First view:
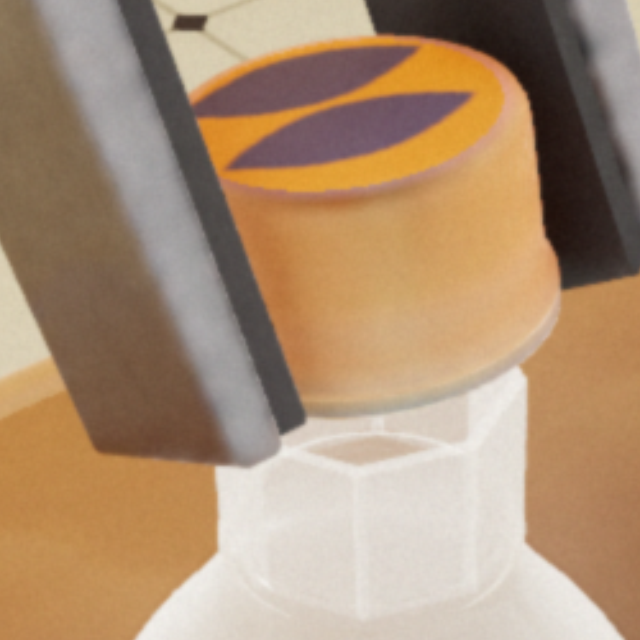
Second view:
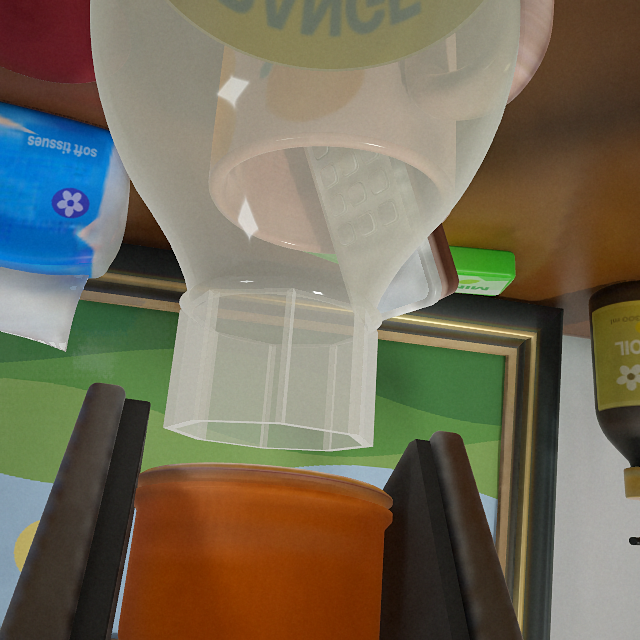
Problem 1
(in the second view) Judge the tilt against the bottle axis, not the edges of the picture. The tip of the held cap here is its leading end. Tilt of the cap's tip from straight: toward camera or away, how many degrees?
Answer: Away, 6°
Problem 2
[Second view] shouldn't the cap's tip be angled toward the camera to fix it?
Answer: yes
